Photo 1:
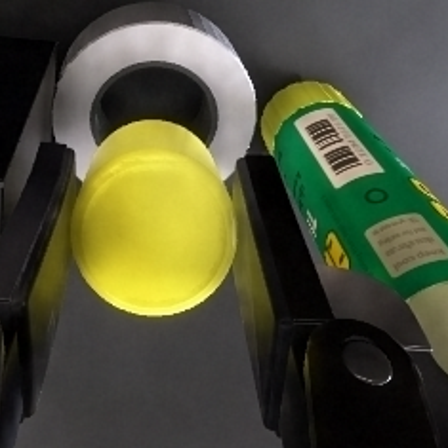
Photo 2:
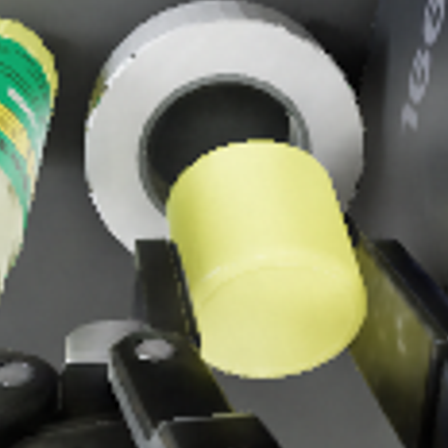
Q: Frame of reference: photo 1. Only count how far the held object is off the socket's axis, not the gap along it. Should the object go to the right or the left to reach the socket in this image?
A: The right

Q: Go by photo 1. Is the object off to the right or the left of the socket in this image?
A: The left

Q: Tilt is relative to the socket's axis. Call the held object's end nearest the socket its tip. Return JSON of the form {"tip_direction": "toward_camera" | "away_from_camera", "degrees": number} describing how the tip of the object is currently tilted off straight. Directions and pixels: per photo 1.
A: {"tip_direction": "away_from_camera", "degrees": 18}
